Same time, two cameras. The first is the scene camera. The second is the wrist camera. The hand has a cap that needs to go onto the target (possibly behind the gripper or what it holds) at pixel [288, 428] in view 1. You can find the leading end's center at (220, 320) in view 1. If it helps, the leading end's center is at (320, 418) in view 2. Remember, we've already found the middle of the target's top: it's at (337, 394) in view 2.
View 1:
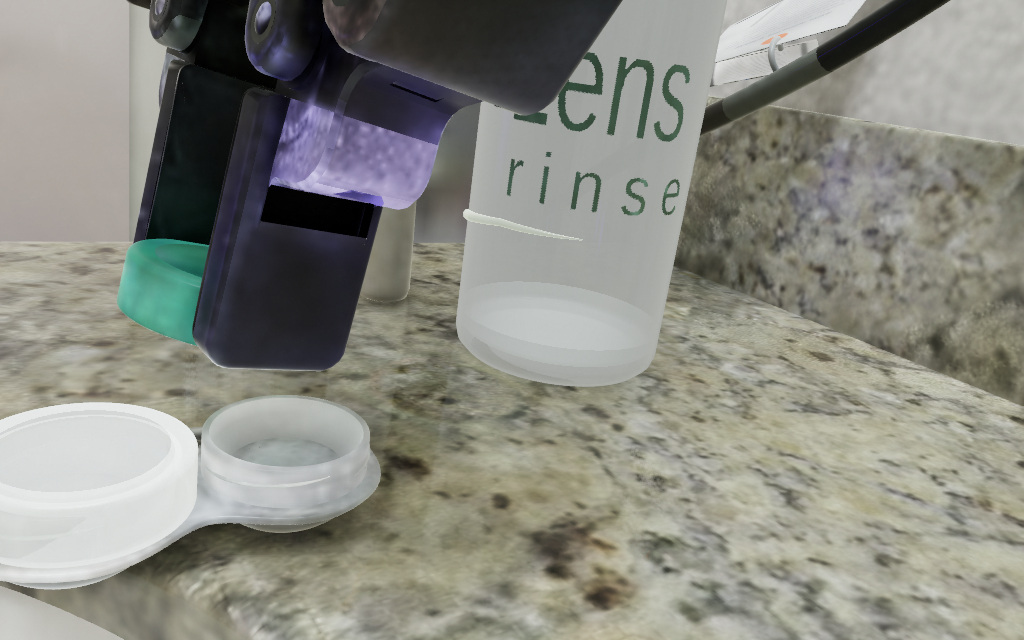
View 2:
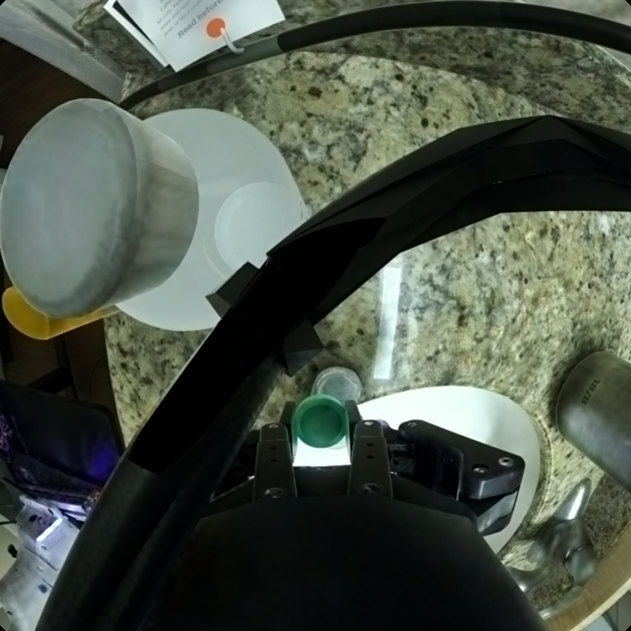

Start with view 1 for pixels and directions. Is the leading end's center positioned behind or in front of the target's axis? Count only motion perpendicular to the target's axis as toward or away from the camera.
behind
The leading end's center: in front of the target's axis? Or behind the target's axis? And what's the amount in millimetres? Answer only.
behind, 6.4 mm
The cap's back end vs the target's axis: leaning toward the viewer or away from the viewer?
away
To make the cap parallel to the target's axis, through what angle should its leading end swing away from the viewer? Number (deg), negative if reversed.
3
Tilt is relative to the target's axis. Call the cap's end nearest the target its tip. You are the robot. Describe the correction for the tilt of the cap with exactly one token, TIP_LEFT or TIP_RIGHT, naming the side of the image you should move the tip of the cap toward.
TIP_RIGHT
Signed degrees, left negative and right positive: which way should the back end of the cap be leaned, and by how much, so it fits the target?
-11°
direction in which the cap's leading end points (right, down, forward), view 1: [-0.31, 0.93, 0.19]
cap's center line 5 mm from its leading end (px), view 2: (320, 421)
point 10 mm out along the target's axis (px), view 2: (338, 401)
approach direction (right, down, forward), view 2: [0.02, -0.21, 0.98]
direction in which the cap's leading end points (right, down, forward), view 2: [0.01, -0.02, 1.00]
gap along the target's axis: 16.0 mm
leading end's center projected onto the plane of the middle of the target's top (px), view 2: (321, 405)
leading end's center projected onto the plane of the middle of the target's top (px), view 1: (216, 410)
